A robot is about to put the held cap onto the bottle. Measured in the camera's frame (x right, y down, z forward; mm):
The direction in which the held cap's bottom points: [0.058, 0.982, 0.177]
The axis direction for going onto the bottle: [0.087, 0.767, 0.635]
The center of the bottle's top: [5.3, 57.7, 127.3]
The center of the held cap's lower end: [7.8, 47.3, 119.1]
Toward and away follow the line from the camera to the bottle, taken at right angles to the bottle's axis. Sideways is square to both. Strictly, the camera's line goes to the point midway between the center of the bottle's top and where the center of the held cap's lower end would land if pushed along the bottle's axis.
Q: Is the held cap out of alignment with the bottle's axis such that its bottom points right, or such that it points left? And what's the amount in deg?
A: Left, 2.8 degrees
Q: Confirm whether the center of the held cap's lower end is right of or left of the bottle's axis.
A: Right
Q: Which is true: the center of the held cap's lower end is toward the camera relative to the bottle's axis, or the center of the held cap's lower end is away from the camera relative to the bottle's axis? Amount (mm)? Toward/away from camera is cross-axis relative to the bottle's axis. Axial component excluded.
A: 0 mm
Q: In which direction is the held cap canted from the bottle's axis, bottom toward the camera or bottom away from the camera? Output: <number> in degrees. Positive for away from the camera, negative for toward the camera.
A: -29.3
